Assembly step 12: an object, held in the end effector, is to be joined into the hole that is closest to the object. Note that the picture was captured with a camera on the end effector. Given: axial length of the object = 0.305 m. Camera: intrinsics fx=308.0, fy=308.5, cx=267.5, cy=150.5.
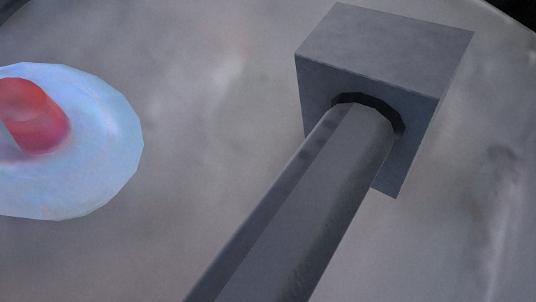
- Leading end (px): (357, 129)
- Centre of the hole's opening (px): (365, 118)
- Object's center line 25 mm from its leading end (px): (337, 161)
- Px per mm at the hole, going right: 2.0
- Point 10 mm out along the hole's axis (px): (356, 132)
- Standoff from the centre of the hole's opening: 5.7 mm
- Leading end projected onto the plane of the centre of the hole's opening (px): (362, 121)
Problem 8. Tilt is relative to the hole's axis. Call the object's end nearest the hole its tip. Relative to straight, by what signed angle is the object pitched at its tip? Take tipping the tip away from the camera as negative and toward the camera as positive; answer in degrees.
-11°
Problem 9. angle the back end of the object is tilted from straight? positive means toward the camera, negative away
+11°
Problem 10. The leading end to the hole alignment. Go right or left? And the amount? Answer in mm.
0.2 mm right
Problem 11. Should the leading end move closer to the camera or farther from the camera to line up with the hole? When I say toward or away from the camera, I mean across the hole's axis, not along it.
Closer
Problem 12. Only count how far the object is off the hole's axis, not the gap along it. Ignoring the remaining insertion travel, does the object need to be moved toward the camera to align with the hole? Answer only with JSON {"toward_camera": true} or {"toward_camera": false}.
{"toward_camera": true}
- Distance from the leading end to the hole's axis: 3.7 mm
